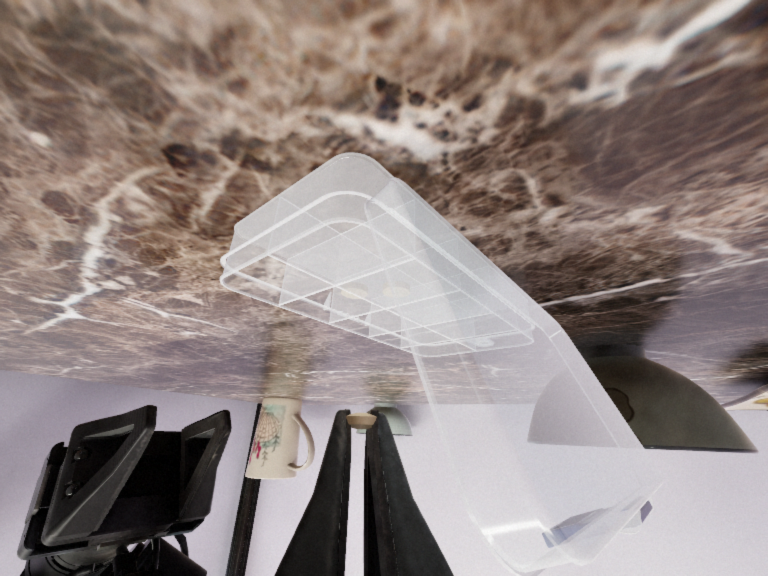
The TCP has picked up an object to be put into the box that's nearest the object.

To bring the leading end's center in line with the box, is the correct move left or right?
right
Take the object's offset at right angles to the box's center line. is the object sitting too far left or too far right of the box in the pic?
too far left
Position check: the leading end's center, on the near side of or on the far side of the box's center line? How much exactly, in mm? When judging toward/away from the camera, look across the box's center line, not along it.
near side, 2 mm
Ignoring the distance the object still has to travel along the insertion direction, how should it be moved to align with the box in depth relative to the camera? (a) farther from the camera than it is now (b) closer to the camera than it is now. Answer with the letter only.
a
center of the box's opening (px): (376, 324)
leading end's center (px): (361, 412)
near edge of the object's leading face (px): (361, 411)
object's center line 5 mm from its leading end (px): (360, 427)
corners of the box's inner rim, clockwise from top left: (330, 323), (385, 309), (421, 326), (368, 336)
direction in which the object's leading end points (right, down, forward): [0.02, -0.92, 0.40]
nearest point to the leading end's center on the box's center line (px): (371, 413)
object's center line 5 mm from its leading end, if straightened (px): (360, 427)
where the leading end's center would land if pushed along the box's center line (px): (367, 322)
